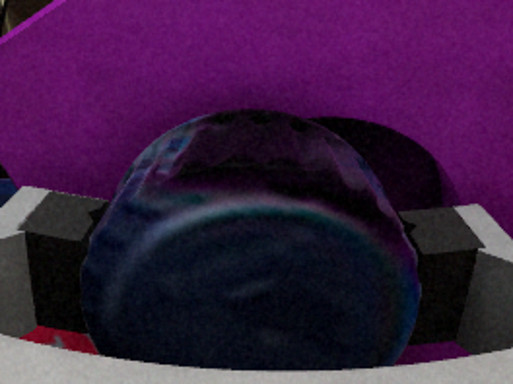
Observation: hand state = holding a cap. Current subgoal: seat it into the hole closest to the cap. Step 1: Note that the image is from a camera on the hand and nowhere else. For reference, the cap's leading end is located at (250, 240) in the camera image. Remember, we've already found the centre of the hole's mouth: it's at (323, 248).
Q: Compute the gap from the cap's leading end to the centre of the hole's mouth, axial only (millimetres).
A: 3.3 mm

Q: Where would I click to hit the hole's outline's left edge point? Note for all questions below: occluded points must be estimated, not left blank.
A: (181, 241)

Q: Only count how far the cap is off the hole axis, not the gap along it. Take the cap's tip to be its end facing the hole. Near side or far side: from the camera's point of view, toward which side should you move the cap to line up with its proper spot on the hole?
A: Far side

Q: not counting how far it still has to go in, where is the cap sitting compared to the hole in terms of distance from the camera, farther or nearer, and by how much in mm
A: nearer, 3.0 mm

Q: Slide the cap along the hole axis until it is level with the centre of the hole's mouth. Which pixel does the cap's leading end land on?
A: (251, 232)

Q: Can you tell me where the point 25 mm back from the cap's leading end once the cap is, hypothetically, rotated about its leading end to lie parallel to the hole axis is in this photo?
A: (234, 324)

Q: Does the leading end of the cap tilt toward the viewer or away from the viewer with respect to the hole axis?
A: away

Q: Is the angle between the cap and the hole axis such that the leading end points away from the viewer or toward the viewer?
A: away

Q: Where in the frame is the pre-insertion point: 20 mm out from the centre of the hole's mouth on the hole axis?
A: (329, 310)

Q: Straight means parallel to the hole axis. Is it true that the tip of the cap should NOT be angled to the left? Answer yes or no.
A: yes

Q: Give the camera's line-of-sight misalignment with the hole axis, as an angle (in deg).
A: 29°
